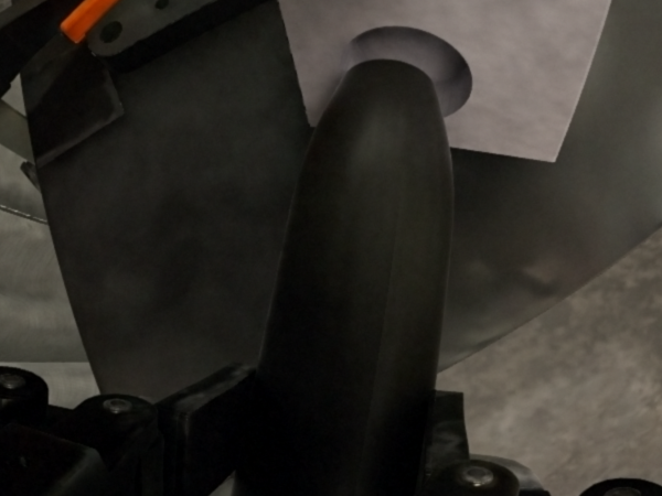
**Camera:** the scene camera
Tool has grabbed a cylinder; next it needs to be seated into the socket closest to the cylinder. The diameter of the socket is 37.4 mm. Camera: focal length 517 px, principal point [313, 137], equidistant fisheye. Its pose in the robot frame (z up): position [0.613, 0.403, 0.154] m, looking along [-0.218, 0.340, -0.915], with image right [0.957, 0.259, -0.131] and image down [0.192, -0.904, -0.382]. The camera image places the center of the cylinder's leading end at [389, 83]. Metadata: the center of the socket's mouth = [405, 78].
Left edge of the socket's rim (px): [338, 61]
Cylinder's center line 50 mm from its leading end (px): [364, 265]
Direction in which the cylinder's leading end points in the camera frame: [0.18, -0.88, 0.44]
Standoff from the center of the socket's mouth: 2.4 mm
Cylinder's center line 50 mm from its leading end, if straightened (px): [342, 252]
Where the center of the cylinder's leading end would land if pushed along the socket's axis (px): [391, 77]

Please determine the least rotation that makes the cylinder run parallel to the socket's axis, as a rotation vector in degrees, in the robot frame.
[-8, -1, -5]

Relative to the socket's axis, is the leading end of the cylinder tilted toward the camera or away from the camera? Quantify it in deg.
Toward, 7°

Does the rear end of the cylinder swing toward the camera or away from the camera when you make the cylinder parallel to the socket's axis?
Toward

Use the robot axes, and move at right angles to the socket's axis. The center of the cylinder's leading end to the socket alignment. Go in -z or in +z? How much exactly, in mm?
+z, 0.7 mm

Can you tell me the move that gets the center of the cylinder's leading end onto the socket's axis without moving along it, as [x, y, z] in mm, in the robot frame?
[4.0, 0.2, 0.7]

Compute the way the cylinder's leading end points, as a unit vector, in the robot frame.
[-0.10, 0.99, -0.09]

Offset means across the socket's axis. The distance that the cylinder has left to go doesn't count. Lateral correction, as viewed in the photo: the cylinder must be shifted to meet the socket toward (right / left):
Right

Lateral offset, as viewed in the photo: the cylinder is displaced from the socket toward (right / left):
Left

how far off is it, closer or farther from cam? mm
farther, 1.1 mm

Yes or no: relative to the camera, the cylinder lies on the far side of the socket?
Yes

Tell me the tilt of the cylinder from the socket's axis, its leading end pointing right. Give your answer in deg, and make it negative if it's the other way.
-6

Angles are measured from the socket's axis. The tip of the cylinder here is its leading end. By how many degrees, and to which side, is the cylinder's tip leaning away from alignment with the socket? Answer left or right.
6 degrees, left
